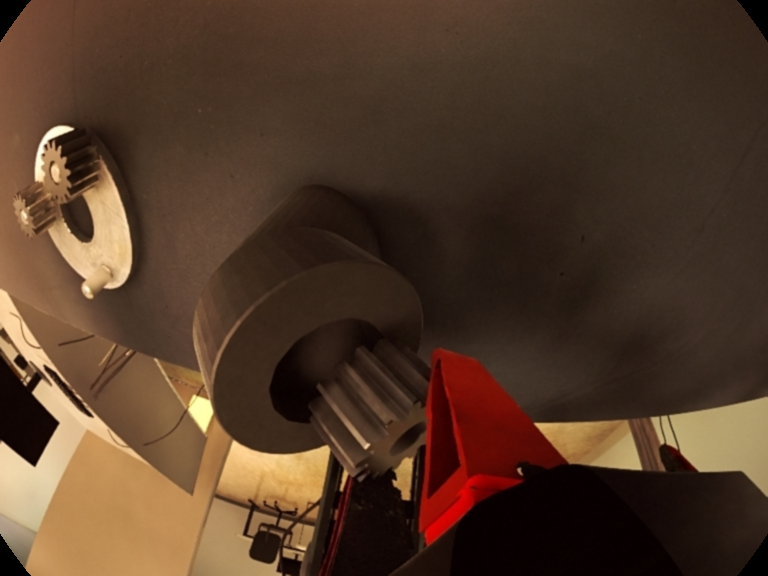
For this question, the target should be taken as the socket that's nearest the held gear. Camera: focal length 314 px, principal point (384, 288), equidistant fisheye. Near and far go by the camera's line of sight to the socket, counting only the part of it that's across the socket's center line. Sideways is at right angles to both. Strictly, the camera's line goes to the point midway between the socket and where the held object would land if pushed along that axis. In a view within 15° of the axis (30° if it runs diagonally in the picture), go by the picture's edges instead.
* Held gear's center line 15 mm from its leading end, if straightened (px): (388, 415)
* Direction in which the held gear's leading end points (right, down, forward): [-0.61, -0.48, 0.63]
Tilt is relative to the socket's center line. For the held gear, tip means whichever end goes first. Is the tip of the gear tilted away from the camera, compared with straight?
No
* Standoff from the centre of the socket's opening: 3 mm
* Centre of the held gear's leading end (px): (361, 387)
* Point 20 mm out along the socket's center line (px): (367, 417)
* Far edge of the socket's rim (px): (356, 402)
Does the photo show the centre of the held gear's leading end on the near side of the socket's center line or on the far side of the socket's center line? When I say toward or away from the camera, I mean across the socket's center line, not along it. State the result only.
Far side
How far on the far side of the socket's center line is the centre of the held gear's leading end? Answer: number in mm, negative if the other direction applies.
11
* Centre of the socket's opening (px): (332, 376)
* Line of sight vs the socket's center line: 51 degrees
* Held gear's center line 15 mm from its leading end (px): (388, 417)
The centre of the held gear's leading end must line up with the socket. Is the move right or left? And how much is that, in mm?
5 mm left
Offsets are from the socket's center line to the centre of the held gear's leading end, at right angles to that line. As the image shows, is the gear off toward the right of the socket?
Yes
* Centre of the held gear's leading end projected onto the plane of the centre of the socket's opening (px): (356, 382)
